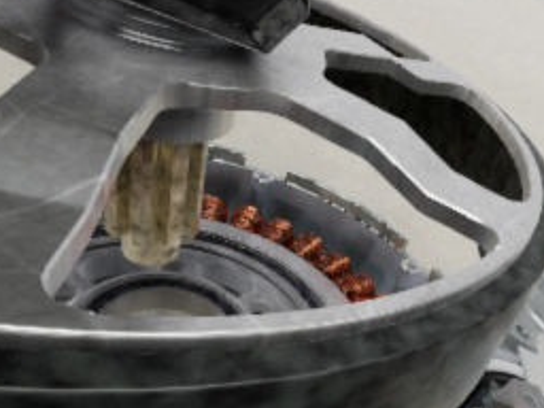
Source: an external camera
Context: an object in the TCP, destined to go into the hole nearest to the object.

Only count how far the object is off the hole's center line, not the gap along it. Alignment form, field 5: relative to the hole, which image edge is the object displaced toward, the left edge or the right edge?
Left edge
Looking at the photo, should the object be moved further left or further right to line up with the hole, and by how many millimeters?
Further right, 2.5 mm
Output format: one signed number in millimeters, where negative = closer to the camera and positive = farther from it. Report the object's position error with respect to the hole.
3.9
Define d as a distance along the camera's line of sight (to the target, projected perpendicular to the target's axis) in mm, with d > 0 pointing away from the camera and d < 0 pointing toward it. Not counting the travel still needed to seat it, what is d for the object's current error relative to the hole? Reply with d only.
3.9
